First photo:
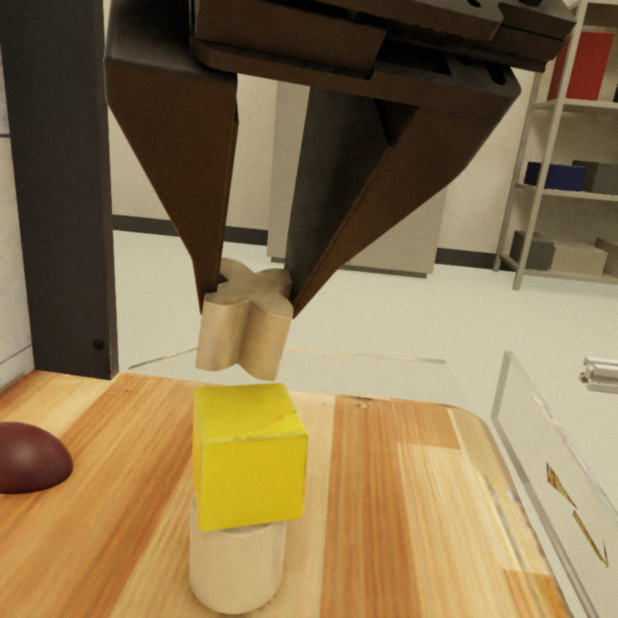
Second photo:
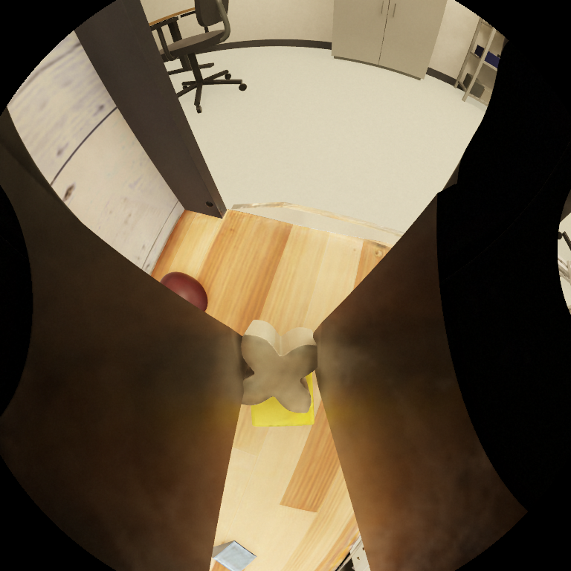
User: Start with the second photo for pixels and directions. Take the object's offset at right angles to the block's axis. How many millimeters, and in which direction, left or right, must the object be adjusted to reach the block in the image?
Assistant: 0.8 mm, right
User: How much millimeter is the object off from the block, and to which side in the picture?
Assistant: 0.8 mm to the left
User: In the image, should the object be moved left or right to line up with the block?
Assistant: Right
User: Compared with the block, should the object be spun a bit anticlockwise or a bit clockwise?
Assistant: anticlockwise
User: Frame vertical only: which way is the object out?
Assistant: Toward the top
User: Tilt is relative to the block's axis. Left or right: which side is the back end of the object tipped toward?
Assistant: Right
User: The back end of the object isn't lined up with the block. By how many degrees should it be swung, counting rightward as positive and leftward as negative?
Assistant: -4°
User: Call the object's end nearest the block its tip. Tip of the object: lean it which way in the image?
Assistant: Right
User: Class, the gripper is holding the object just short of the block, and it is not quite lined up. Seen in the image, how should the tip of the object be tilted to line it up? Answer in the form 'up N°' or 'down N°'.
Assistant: down 19°
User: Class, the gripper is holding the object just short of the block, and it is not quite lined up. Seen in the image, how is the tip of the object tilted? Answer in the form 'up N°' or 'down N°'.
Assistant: up 19°
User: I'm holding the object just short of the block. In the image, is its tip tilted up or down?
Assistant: Up
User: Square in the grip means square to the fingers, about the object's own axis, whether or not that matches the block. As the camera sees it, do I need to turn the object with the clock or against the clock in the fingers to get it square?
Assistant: against
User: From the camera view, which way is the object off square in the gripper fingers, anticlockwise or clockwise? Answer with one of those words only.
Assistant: clockwise
